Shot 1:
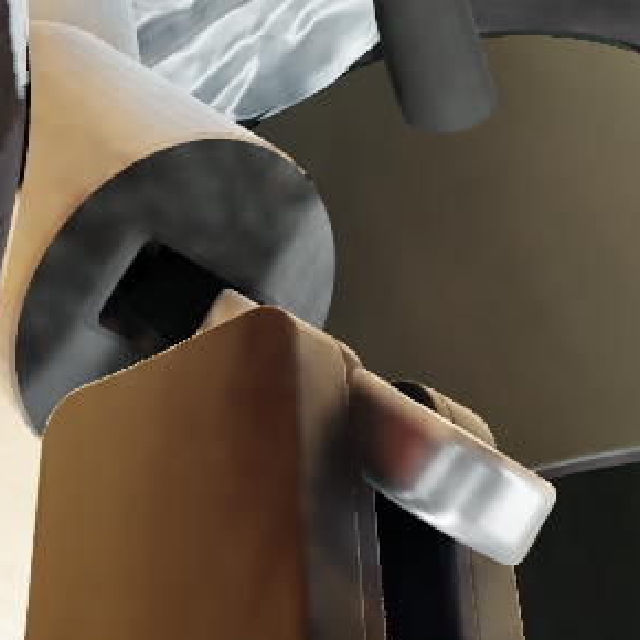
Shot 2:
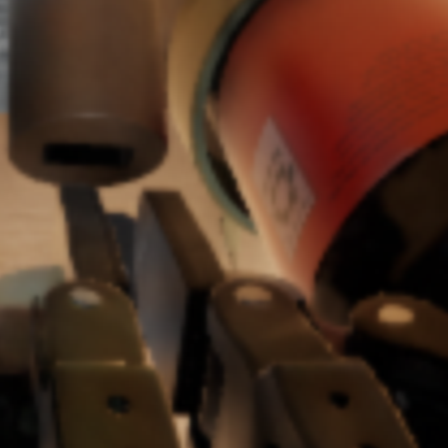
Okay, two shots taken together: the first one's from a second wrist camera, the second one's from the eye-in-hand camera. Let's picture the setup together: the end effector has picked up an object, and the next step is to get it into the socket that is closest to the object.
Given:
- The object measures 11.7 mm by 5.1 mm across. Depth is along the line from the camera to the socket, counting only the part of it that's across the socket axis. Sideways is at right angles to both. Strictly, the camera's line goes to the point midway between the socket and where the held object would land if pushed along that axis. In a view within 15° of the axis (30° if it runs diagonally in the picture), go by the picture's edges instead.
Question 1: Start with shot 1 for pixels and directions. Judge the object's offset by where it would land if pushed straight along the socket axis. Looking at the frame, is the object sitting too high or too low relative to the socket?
Too high
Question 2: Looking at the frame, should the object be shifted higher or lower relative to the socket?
Lower
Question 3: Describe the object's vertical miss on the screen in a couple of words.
Too far up
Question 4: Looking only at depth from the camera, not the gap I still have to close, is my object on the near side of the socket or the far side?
It's on the near side.
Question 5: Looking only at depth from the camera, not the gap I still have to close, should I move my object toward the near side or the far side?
Toward the far side.
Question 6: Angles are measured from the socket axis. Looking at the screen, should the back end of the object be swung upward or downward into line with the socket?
downward
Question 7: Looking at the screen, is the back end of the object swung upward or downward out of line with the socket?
upward
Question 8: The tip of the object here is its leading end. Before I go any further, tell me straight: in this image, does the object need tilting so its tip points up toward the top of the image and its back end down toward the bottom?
Yes
